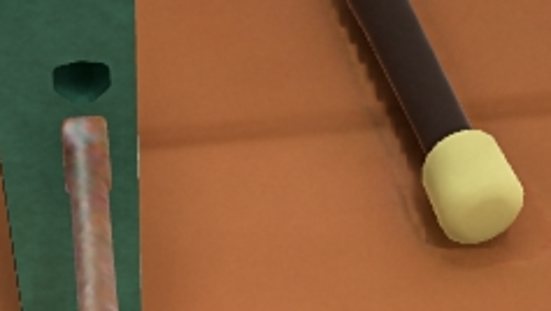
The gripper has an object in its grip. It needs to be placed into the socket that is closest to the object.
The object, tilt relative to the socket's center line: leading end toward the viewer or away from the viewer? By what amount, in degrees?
Toward, 5 degrees
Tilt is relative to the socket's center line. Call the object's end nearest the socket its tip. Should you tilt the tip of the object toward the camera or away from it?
away
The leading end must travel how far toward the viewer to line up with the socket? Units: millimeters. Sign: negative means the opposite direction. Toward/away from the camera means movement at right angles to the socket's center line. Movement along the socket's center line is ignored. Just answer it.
-1.8
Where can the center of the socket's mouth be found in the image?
(81, 83)
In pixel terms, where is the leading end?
(83, 123)
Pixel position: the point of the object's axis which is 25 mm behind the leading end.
(96, 295)
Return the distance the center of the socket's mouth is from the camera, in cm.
15.5 cm
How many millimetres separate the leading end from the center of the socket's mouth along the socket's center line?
9.6 mm
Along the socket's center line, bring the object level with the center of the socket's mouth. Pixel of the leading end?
(80, 69)
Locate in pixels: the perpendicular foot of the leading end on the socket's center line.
(85, 136)
